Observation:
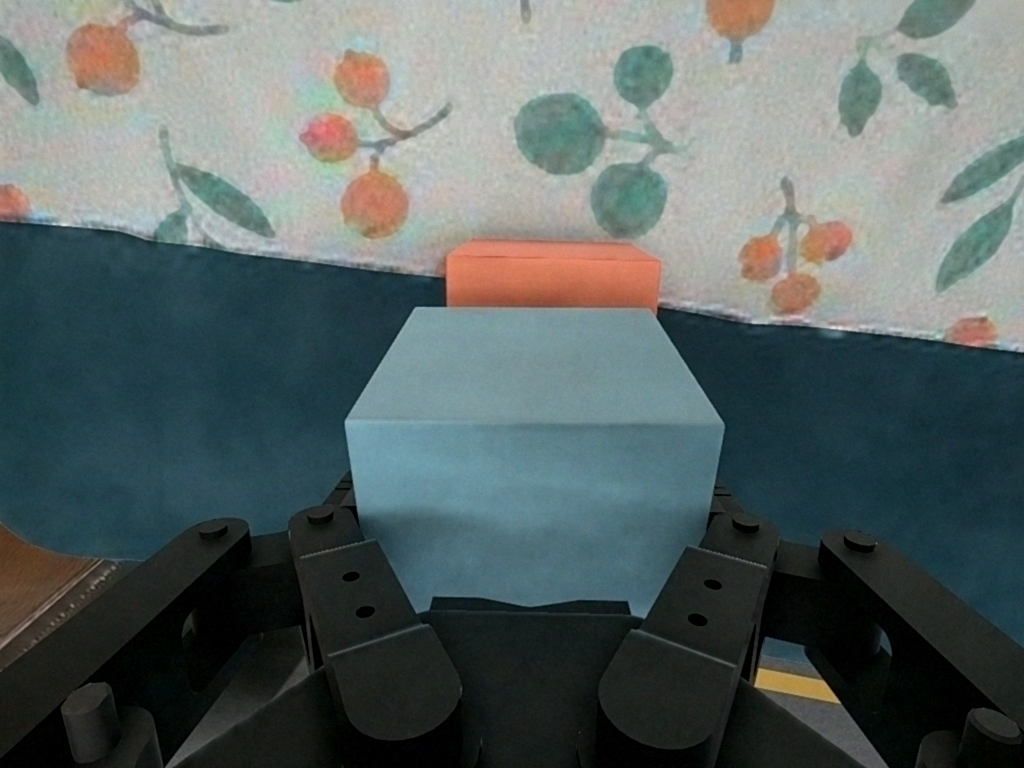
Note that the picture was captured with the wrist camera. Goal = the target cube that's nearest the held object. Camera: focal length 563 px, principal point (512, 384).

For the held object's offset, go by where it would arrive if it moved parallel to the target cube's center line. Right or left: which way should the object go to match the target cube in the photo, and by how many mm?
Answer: Right, 6 mm
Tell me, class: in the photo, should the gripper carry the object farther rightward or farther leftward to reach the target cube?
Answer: It should carry it farther rightward.
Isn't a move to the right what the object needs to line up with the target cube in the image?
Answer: Yes
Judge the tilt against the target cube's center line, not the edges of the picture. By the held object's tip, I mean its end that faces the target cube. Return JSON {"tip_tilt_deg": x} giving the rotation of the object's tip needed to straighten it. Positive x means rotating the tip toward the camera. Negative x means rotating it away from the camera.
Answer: {"tip_tilt_deg": -7}
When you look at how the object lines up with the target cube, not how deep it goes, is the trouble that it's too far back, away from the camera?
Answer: Yes
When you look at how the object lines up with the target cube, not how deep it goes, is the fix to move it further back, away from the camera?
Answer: No
